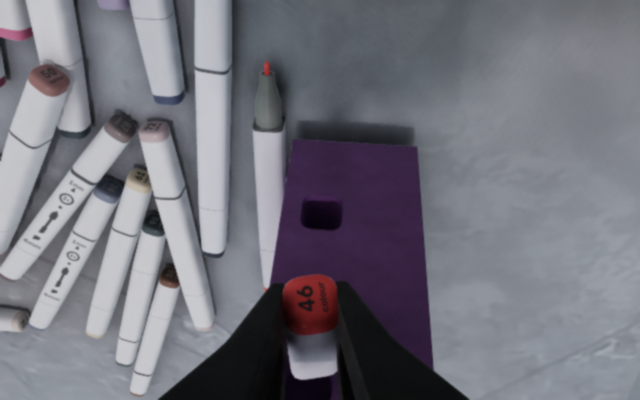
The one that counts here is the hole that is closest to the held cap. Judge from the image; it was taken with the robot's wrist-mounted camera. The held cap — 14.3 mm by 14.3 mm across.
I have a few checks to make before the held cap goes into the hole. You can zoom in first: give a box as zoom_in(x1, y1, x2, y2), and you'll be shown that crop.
zoom_in(240, 220, 420, 400)
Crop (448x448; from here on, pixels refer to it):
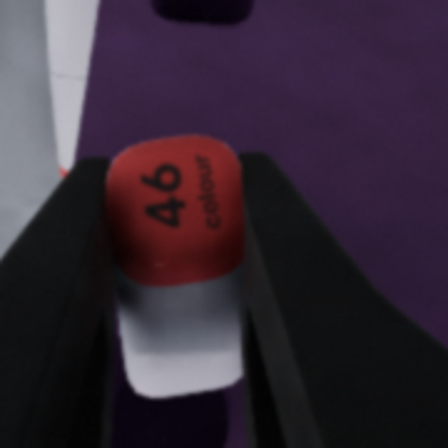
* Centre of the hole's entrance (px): (166, 390)
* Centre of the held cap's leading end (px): (182, 331)
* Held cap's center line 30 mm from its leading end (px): (177, 227)
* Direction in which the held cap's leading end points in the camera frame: [0.00, 0.60, 0.80]
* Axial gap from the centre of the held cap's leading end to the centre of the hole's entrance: 14.1 mm
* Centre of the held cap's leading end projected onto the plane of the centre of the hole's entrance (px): (182, 369)
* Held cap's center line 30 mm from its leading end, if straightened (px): (181, 224)
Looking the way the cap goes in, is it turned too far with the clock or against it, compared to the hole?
Against it
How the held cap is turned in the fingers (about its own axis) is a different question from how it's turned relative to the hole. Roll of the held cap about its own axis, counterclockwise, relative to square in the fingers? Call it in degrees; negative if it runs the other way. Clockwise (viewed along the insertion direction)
7
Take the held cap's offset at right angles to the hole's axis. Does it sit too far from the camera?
Yes.
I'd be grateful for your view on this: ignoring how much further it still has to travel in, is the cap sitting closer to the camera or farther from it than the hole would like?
farther
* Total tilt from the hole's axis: 1°
